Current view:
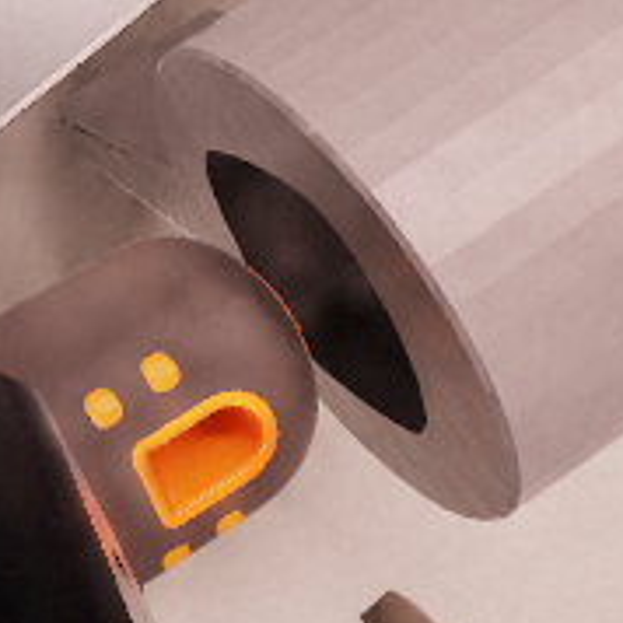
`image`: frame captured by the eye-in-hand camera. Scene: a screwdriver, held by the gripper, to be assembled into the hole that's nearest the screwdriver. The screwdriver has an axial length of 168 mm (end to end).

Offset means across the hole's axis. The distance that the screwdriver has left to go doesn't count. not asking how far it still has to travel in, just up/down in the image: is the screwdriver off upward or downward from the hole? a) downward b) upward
a
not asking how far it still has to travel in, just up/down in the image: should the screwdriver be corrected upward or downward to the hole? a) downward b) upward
b
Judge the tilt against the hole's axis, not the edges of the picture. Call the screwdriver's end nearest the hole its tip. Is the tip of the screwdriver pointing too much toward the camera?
No
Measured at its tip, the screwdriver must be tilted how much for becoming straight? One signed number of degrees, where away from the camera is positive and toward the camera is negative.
-7°
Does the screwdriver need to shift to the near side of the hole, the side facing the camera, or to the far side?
near
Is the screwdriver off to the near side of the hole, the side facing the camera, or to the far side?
far
